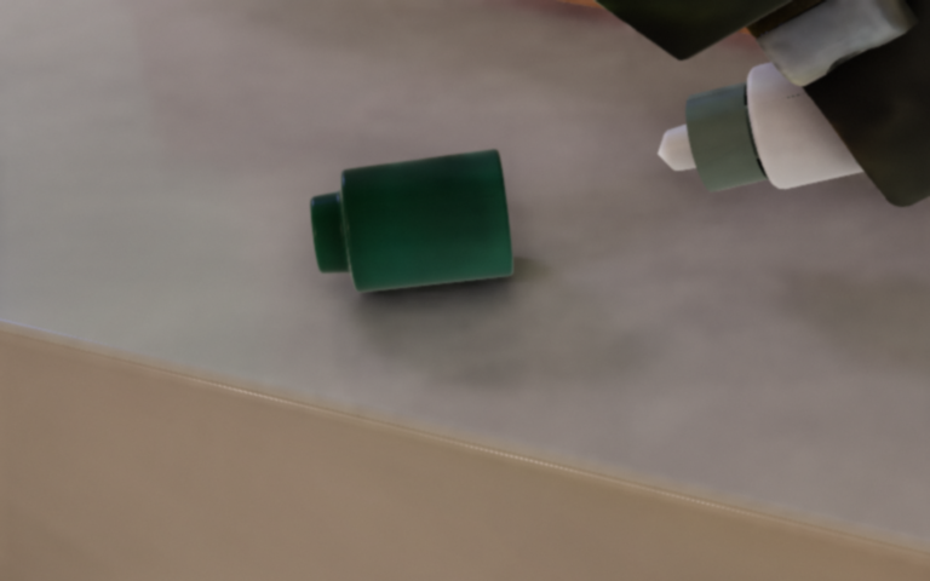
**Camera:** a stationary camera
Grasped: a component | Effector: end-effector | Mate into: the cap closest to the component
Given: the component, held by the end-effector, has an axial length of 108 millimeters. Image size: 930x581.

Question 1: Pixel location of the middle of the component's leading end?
[657, 153]
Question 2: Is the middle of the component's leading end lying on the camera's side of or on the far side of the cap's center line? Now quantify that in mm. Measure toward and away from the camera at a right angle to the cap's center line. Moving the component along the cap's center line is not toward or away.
Can't tell exactly from this view: somewhere between 14.0 mm to the camera's side and 9.0 mm to the far side. A closer look or another angle would help.
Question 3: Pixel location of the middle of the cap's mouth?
[505, 212]
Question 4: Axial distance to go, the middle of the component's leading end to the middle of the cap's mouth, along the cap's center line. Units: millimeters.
22.9 mm
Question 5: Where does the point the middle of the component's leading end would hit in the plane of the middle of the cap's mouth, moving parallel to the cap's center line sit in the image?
[501, 172]
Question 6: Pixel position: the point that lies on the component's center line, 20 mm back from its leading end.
[791, 122]
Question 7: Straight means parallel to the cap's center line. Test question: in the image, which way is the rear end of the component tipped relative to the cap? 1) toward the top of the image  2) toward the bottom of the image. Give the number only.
1
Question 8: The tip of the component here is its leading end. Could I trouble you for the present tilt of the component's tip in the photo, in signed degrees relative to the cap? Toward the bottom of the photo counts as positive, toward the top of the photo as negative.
+5.8°
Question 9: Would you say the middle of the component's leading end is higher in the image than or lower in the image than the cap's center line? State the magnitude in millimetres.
higher, 5.7 mm
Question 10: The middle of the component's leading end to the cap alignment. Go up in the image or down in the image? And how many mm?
down, 5.7 mm
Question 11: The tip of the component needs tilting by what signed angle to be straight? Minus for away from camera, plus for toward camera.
+20.4°
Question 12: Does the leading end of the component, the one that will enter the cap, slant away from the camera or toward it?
away
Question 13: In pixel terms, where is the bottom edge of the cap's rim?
[512, 270]
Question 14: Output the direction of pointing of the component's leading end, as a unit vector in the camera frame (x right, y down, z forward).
[-0.92, 0.20, 0.34]
